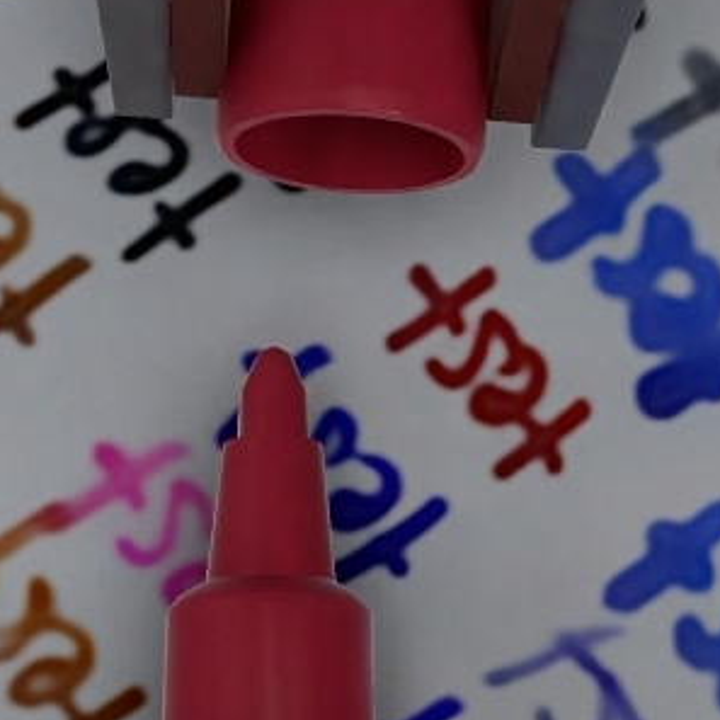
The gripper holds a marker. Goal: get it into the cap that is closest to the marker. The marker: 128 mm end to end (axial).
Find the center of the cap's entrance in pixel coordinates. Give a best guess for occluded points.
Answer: (349, 154)

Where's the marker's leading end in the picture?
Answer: (274, 343)

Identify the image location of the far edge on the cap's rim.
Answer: (345, 189)

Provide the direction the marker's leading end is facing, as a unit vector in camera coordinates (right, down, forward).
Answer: [-0.01, -0.97, 0.24]

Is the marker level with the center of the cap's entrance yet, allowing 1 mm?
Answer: no

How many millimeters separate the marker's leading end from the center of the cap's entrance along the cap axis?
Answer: 8.7 mm

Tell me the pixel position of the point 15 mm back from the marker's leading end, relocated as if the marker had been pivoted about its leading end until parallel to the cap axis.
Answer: (258, 570)

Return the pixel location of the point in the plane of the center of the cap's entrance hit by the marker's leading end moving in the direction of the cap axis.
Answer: (283, 217)

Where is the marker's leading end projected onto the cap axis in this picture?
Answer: (341, 293)

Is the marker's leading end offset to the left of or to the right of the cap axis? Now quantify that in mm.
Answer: 3.9 mm left

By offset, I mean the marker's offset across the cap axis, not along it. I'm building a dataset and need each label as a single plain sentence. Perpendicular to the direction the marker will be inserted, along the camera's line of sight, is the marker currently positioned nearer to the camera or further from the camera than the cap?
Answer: It is positioned further from the camera.

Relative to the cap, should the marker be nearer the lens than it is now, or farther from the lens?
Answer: Nearer
